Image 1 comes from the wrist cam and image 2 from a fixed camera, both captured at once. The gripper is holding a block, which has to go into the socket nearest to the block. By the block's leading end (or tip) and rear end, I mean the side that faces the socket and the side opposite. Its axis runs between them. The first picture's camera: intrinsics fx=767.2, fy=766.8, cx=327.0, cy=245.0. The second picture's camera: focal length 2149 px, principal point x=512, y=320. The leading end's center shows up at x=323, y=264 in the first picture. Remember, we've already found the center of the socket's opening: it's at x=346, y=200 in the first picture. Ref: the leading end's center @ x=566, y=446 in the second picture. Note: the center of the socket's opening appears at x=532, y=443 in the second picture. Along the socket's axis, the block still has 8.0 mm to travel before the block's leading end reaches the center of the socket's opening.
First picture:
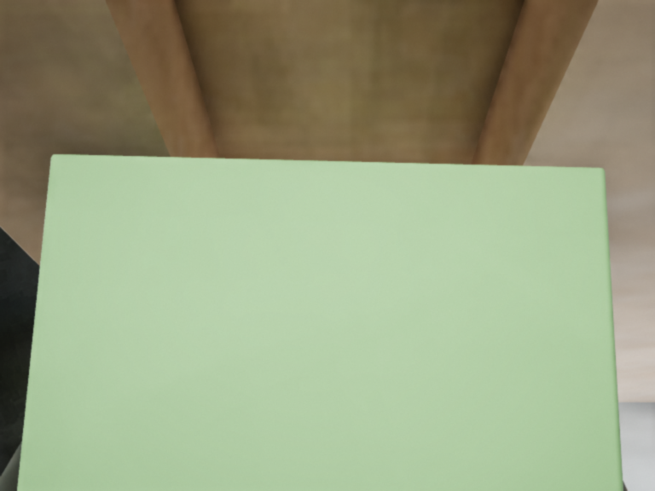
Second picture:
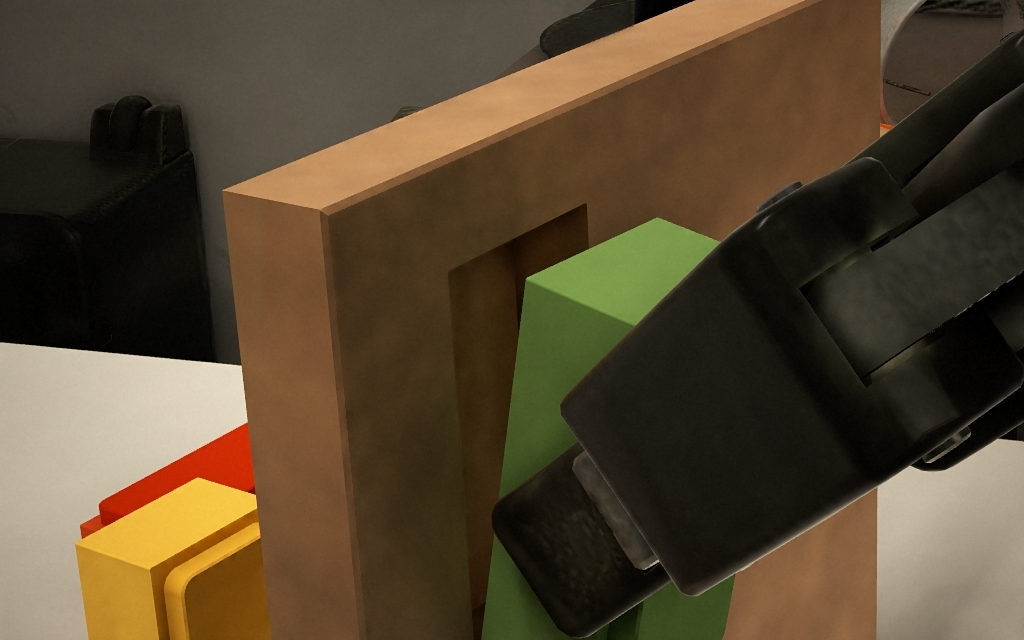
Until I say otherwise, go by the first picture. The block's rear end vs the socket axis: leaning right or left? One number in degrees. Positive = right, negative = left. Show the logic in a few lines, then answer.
Leading end at x=323, y=264
20 mm back along its center line: x=318, y=478
If it were straight, that would be at x=319, y=477
The difference has a component of 2.0 px left
At about 11.16 px/mm, that's 2.0 / 11.16 = 0.2 mm
Its rear end leans asin(0.2 / 20) = 1° that way, so its leading end points right
Final answer: -1

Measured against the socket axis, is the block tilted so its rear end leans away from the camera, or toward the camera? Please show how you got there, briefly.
If it were straight, the block would be seen about 69° from end-on
It's seen about 79° from end-on
Its rear end leans 79 - 69 = 10° away from the camera, so its leading end points toward the camera
Final answer: Away

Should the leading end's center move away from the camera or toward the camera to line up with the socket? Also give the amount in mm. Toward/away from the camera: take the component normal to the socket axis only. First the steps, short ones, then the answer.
The first picture: leading end at x=323, y=264, socket at x=346, y=200
The second picture: leading end at x=566, y=446, socket at x=532, y=443
Let g be the gap along the axis, d the offset away from the first picture's camera, and s the offset to the right in the first picture
s ≈ -2.3 mm
In the first picture it looks 6.2 mm out along the axis: 0.9 g + 0.44 d + 0.01 s = 6.2
In the second picture it looks -0.9 mm across the axis (down is positive): 0.87 d - 0.5 s = -0.9
Solving: g = 8.1 mm, d = -2.4 mm
Final answer: 2.4 mm away

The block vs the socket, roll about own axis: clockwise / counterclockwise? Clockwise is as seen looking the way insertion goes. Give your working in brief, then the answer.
Across its leading end, its midline runs from x=160, y=260 to x=485, y=268
Matched to the socket, that would run from x=161, y=261 to x=486, y=267
So it's rolled about 2° clockwise
Final answer: Clockwise
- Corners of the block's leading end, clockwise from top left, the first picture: x=49, y=152, x=607, y=166, x=435, y=310, x=206, y=304
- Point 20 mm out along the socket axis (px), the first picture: x=345, y=392
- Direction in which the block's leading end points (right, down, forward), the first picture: [0.02, -0.98, 0.21]
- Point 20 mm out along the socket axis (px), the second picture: x=645, y=473
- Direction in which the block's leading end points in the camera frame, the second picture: [-0.79, -0.35, 0.51]
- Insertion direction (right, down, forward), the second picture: [-0.80, -0.18, 0.57]
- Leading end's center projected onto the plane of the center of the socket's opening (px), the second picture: x=522, y=434
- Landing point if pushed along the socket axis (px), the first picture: x=324, y=190
